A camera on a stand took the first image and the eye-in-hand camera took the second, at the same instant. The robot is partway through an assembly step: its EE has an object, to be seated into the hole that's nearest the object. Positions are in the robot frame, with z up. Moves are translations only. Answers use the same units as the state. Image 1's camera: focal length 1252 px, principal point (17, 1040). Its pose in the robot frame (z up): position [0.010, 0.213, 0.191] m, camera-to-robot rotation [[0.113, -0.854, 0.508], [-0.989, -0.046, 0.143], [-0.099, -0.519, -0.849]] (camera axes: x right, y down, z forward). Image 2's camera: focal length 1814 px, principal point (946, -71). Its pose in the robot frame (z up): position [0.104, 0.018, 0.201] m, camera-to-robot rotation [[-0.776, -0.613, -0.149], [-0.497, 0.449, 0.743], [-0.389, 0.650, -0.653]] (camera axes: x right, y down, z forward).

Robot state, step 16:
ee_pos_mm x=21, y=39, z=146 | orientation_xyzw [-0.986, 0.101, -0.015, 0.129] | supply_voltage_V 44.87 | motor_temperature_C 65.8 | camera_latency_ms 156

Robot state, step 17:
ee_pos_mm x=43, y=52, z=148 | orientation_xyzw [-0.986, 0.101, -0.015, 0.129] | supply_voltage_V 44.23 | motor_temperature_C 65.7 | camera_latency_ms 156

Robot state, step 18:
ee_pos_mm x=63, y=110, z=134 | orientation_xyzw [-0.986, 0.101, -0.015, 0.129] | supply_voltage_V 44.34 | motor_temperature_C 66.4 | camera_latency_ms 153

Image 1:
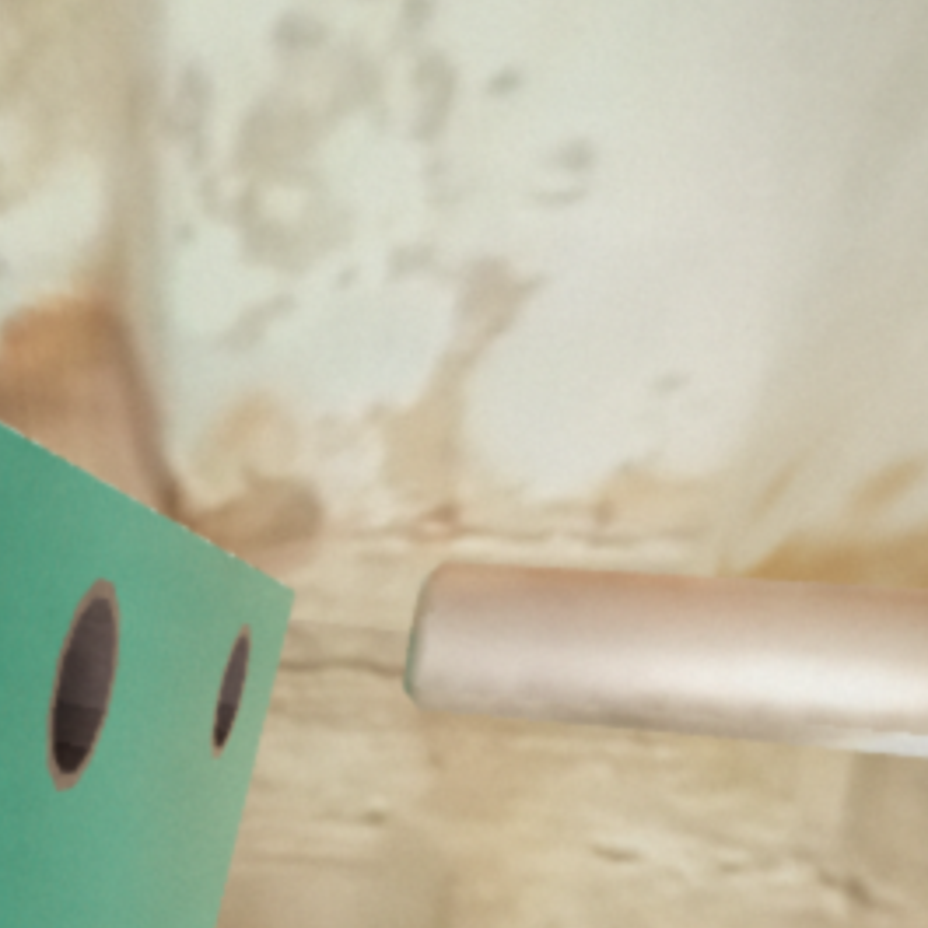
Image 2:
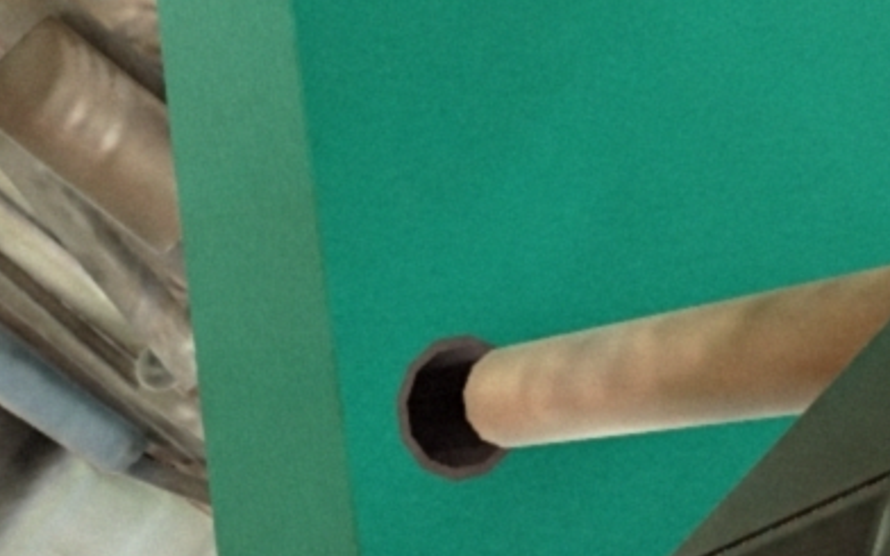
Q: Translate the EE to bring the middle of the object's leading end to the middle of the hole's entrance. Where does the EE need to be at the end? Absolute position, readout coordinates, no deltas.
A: x=64, y=134, z=128
